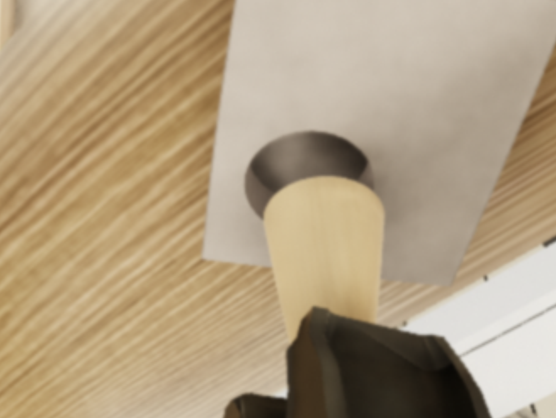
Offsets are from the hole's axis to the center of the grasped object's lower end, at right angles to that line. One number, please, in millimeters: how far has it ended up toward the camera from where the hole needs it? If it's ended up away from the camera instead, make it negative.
-4.7 mm
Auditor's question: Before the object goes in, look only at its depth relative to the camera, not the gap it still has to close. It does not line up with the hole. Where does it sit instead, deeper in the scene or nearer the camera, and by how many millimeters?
Deeper in the scene, 4.7 mm
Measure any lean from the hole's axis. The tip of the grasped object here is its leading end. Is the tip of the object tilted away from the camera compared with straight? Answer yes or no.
no
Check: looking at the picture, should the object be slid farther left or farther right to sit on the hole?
Farther left
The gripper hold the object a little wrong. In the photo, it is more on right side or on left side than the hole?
Right side
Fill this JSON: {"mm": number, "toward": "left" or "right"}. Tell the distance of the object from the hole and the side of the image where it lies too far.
{"mm": 2.7, "toward": "right"}
